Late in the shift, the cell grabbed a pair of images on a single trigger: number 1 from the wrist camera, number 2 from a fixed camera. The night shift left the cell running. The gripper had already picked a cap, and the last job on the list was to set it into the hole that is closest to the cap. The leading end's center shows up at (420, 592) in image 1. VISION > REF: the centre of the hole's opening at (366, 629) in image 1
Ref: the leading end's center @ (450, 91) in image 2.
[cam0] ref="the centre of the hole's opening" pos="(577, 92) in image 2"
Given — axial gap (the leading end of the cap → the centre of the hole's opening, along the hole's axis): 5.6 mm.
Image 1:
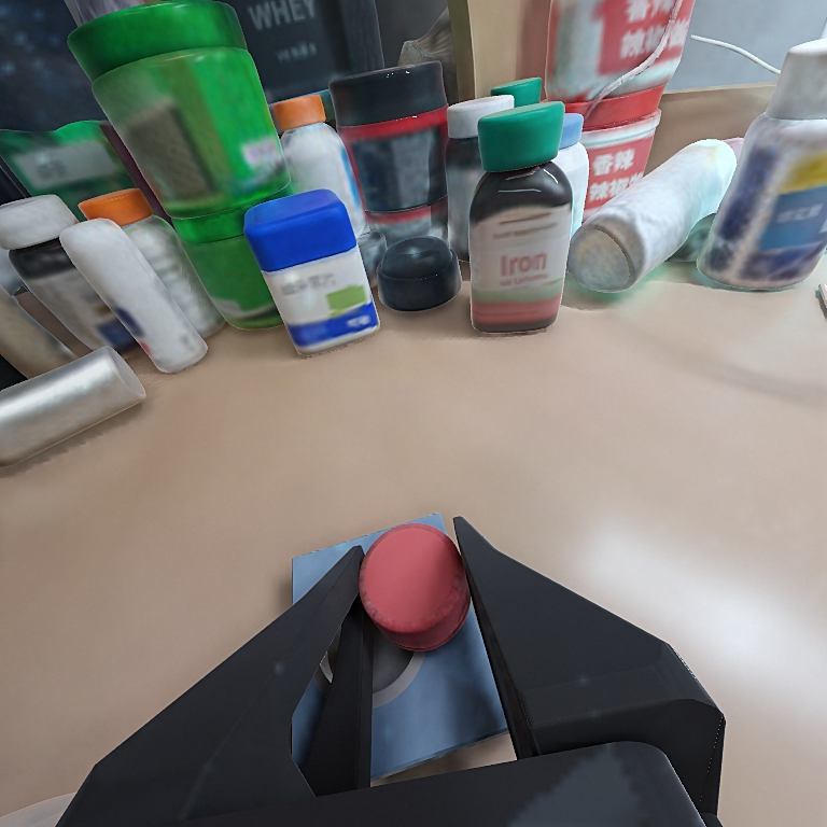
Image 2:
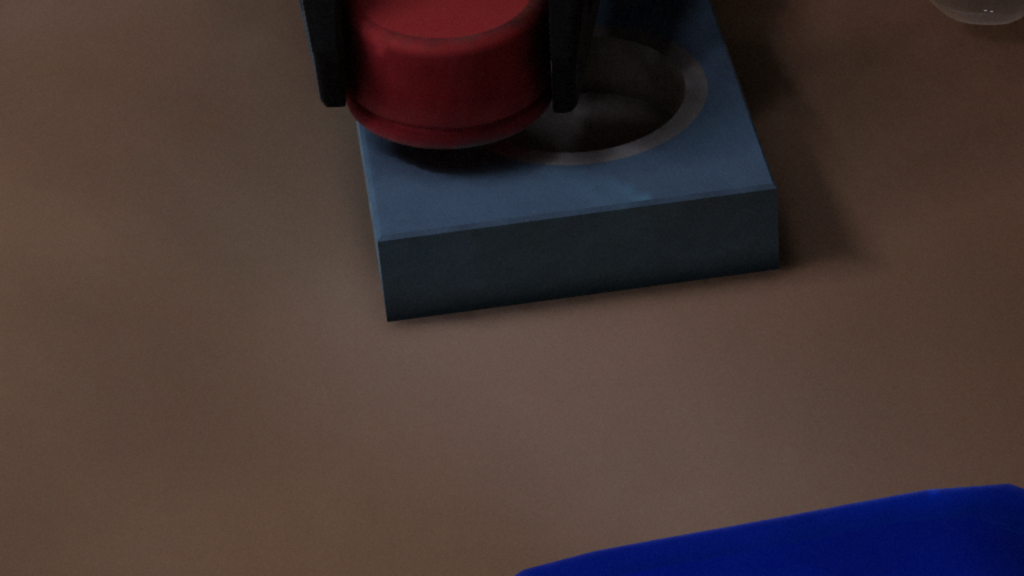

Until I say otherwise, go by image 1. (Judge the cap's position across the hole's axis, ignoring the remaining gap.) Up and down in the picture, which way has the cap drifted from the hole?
Up

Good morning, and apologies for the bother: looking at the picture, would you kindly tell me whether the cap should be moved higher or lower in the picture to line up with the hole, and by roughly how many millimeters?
Lower, by 8.3 mm

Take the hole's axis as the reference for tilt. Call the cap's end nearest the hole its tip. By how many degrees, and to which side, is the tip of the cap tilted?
3° to the right

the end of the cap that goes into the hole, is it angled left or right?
right

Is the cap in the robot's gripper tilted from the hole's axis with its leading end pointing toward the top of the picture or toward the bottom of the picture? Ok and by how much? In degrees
Down, 1 degree

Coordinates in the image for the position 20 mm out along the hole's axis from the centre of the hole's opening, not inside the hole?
(348, 610)

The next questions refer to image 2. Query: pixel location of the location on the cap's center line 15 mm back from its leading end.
(445, 8)

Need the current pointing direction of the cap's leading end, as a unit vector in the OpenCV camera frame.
[0.03, 0.80, 0.60]

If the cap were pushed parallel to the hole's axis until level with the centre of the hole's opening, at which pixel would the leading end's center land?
(453, 121)

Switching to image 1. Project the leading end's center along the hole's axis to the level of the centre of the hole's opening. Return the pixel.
(423, 598)

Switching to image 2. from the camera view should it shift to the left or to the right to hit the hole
to the right
